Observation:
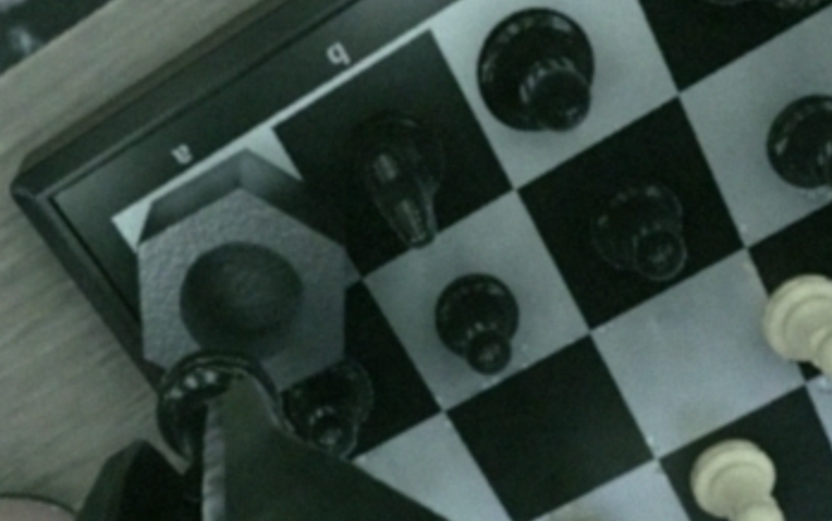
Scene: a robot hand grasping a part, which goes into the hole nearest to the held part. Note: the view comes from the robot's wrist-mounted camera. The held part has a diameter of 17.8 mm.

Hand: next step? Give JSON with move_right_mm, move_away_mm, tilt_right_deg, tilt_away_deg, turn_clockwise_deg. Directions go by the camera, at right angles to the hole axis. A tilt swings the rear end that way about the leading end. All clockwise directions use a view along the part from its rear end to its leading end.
{"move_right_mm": 1.9, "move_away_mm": -1.8, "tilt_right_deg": -4, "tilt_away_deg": -8, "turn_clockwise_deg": 0}

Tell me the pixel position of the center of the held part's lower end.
(219, 398)

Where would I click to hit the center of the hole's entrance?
(242, 304)

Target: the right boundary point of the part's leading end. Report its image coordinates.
(279, 403)

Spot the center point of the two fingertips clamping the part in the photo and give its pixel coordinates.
(242, 503)

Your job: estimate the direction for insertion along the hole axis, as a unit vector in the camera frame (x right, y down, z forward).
[-0.03, -0.51, 0.86]

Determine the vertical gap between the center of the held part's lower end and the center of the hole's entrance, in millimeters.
34.4

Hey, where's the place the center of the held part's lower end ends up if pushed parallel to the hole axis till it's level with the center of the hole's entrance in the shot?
(230, 312)
